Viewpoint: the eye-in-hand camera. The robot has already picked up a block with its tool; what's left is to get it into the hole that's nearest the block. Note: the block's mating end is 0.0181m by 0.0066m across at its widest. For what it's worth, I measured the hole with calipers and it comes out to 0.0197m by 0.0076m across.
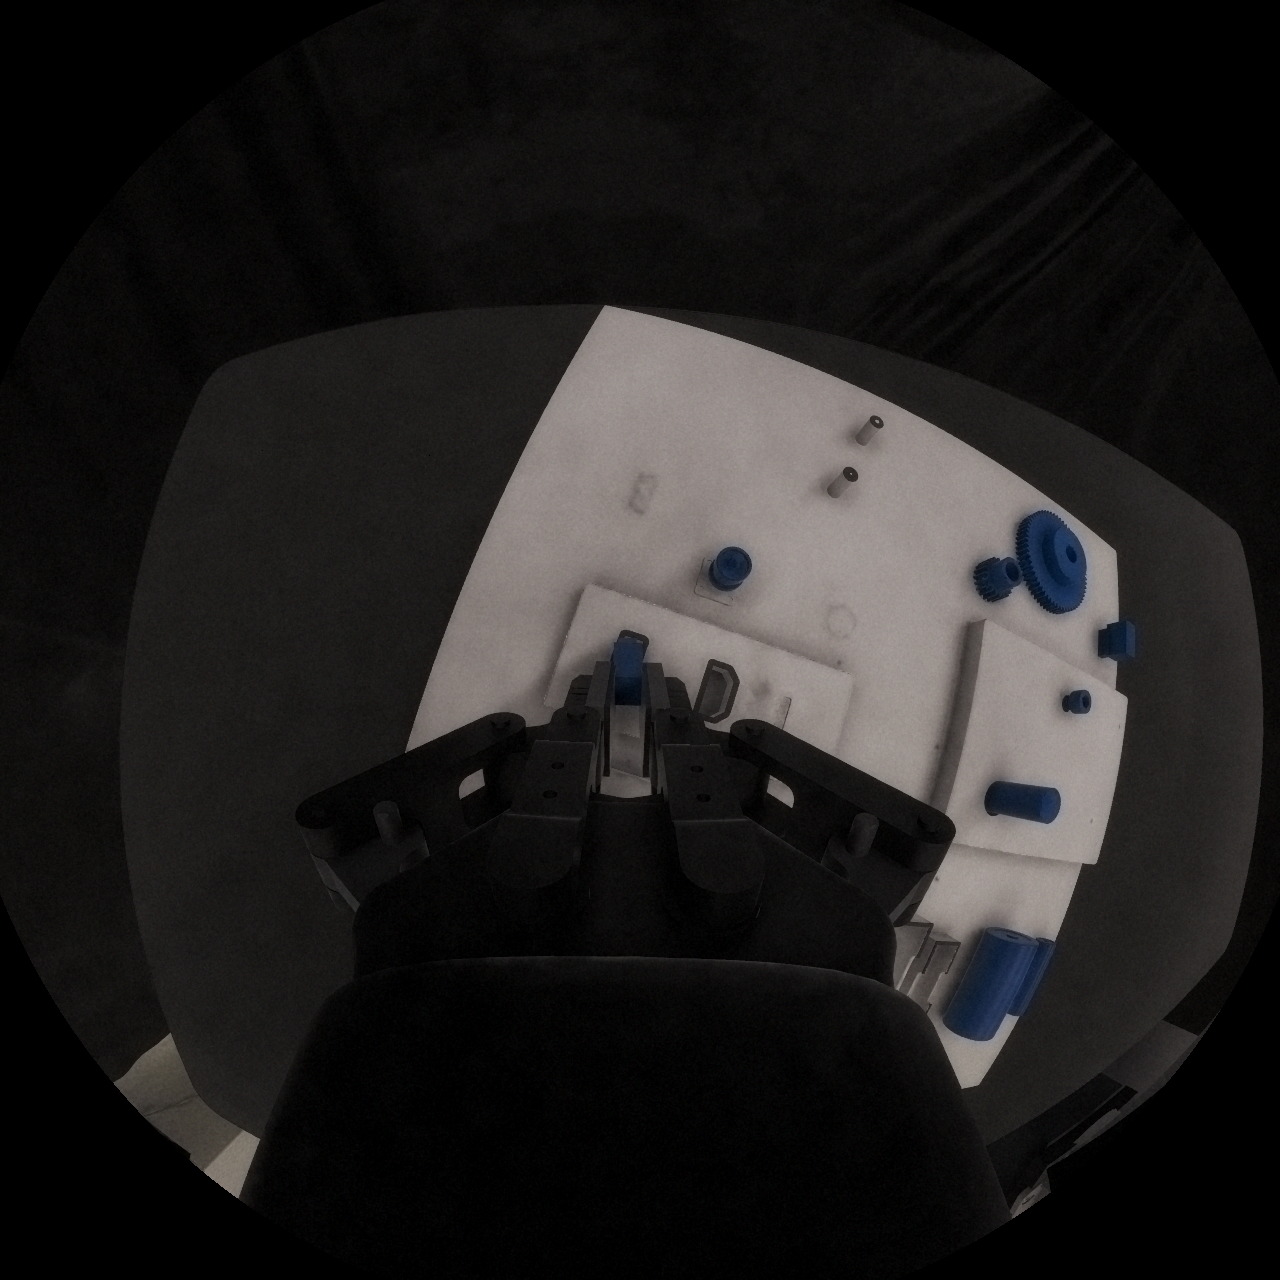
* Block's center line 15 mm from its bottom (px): (627,676)
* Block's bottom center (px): (627,661)
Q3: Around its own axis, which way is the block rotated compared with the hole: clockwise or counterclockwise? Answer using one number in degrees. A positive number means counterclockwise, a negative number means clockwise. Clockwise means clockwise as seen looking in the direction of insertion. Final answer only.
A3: +18
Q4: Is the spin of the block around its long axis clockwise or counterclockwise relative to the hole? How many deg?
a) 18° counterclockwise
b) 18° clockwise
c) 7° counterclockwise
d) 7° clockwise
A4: a
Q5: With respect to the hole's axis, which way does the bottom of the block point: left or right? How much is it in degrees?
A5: 0°
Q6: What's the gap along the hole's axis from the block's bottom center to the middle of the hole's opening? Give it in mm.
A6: Unclear from nearly end-on: probably 3 to 22 mm. A look from the side would settle it.
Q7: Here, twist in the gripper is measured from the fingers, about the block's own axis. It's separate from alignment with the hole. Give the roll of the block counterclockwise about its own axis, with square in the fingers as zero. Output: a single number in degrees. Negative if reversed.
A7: +1
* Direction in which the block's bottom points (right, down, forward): [-0.04, -0.31, 0.95]
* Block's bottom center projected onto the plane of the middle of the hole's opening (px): (626,662)
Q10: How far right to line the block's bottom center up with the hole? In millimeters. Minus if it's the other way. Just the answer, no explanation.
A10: -0.3
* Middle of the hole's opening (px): (626,662)
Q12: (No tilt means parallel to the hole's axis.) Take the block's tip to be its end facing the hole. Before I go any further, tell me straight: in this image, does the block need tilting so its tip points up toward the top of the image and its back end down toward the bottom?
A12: No
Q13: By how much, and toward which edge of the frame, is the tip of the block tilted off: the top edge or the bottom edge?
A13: 27° toward the top edge
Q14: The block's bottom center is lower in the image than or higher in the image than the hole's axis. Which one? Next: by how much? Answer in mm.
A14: 0.2 mm lower
